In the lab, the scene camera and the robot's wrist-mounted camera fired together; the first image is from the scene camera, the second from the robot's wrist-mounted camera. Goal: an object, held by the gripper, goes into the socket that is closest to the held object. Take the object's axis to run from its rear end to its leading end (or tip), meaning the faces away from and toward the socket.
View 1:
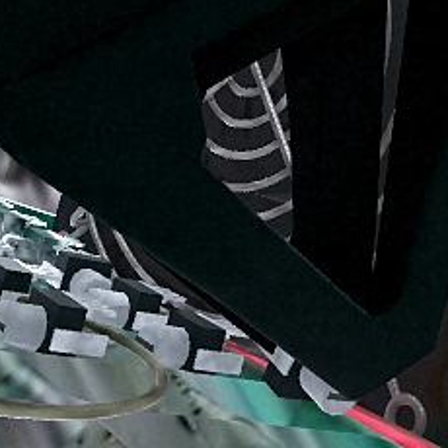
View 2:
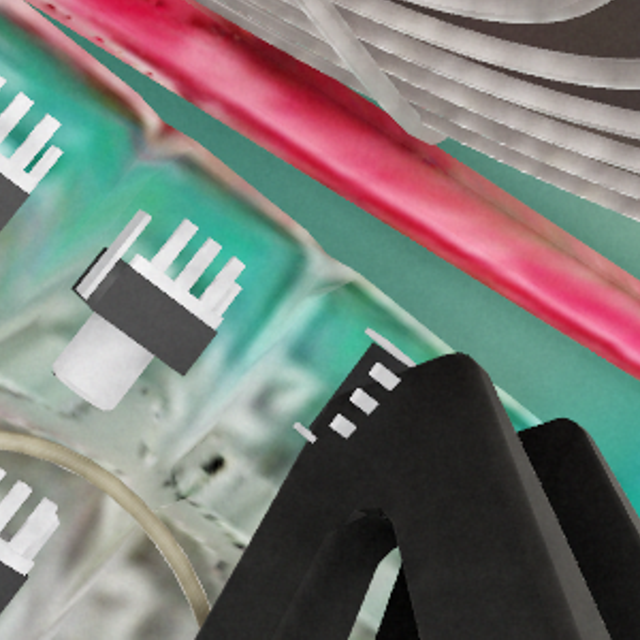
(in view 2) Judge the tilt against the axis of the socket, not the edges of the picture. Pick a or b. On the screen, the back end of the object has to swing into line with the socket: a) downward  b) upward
b

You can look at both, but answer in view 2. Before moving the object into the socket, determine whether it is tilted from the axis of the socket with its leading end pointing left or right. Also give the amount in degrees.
Left, 10 degrees

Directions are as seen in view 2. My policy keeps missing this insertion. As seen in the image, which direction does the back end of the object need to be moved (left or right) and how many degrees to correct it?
Left, 10 degrees

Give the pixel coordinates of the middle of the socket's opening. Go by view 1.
[274, 404]

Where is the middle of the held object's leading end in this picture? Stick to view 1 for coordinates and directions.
[296, 390]

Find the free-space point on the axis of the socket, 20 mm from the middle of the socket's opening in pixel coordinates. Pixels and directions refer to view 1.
[312, 264]

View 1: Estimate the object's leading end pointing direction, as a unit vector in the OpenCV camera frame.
[-0.37, 0.91, 0.20]

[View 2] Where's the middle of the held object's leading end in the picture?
[356, 396]

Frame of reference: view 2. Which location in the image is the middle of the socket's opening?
[327, 423]

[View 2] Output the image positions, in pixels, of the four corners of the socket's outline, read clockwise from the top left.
[335, 262], [470, 377], [319, 578], [170, 473]

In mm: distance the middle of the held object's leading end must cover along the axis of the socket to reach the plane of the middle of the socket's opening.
2.2 mm

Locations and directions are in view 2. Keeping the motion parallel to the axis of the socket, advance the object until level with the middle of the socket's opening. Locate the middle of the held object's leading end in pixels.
[347, 390]

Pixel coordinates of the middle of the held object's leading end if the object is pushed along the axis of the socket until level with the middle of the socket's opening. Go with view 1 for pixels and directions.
[292, 405]
